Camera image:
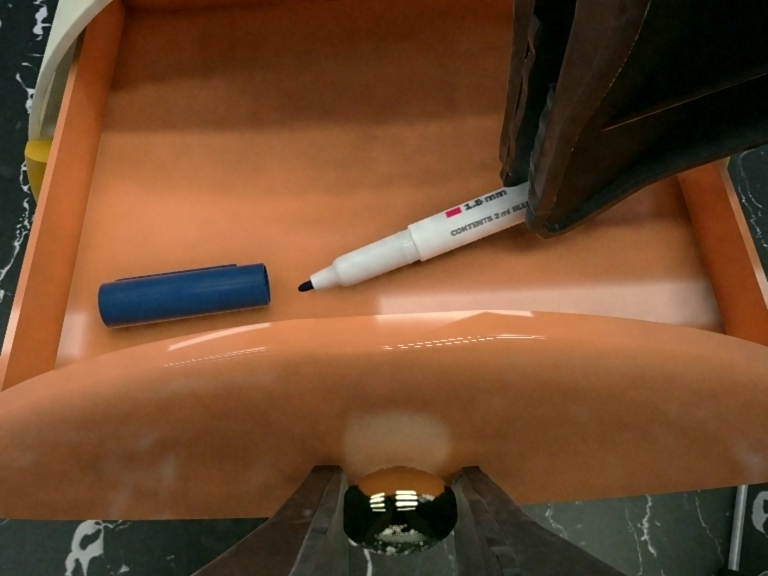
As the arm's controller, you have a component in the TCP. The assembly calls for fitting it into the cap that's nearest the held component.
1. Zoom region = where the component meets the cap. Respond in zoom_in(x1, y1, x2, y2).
zoom_in(200, 200, 370, 370)
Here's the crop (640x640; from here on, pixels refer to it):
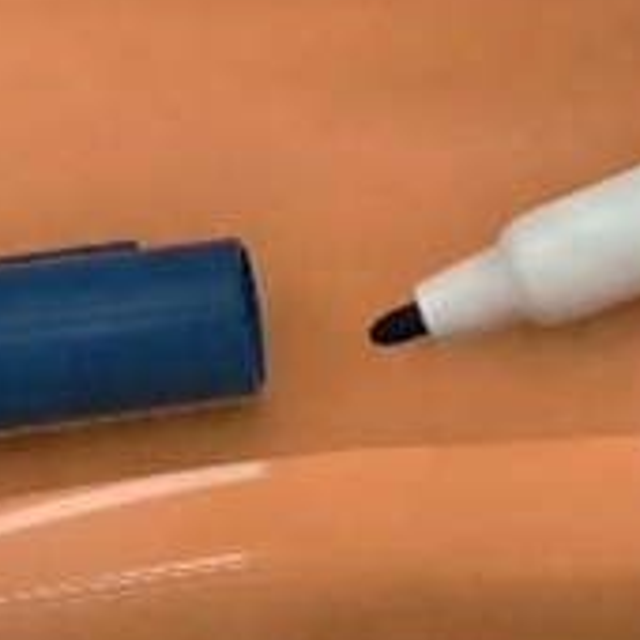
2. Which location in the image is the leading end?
x=368, y=338
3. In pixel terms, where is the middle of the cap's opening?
x=252, y=317
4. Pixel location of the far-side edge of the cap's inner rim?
x=260, y=316
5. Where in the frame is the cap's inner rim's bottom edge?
x=262, y=389
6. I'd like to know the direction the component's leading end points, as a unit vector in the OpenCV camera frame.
[-0.93, 0.36, 0.08]
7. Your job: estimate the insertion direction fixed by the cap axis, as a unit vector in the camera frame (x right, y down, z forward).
[-0.99, 0.13, -0.05]
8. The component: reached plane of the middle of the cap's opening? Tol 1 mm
No
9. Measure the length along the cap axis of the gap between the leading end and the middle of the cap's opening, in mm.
7.3
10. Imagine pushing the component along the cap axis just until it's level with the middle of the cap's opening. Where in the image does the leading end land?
x=263, y=352
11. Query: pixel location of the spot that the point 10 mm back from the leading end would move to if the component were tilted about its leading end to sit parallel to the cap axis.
x=512, y=319
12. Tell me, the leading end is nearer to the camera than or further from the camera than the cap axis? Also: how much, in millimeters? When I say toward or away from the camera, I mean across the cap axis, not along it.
Unclear from this view: somewhere between 4.0 mm nearer and 6.0 mm further. I'd look again from closer, or from another side.
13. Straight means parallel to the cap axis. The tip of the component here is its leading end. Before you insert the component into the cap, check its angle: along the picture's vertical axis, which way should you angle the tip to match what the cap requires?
Up
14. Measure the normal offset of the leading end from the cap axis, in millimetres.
4.7
